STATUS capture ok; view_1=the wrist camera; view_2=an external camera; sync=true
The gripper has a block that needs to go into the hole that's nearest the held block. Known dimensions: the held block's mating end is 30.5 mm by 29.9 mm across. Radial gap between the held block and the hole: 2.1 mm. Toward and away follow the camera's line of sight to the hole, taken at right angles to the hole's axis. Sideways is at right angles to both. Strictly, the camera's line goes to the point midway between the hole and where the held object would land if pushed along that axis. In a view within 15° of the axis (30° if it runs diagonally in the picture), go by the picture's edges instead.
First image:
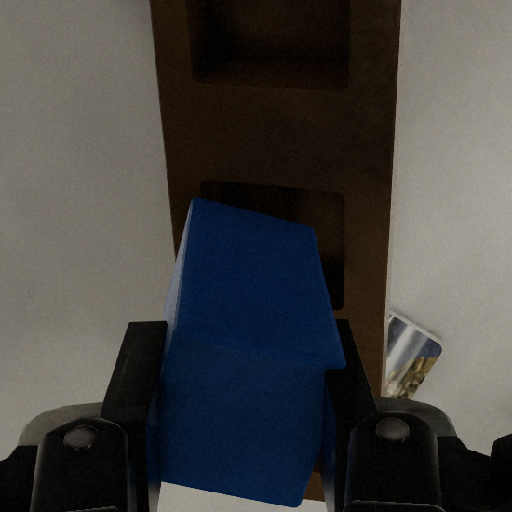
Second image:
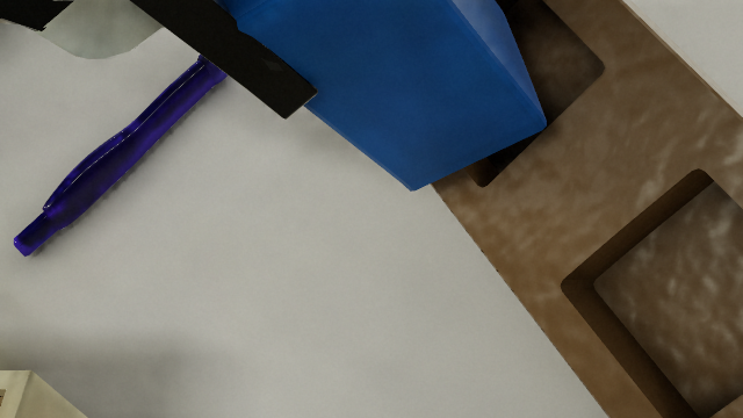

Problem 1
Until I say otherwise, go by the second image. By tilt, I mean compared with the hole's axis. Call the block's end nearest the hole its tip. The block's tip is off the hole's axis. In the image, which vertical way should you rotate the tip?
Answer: Up

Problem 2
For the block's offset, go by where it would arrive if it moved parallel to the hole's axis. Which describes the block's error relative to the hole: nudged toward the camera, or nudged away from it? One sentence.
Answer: It's nudged away from the camera.

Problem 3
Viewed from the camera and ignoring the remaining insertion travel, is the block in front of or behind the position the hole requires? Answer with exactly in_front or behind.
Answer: behind

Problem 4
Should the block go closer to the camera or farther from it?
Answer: Closer

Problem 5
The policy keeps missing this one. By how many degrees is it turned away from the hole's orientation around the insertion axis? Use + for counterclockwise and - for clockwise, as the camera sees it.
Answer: -16°

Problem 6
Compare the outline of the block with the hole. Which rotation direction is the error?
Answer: Clockwise

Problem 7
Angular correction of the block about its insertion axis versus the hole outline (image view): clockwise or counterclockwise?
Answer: counterclockwise

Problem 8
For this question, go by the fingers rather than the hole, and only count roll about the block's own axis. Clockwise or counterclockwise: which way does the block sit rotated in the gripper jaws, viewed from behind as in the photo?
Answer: Clockwise

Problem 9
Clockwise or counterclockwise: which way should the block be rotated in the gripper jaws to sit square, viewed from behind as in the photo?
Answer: Counterclockwise

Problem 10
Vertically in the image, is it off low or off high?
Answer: Low

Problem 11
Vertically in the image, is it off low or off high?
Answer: Low
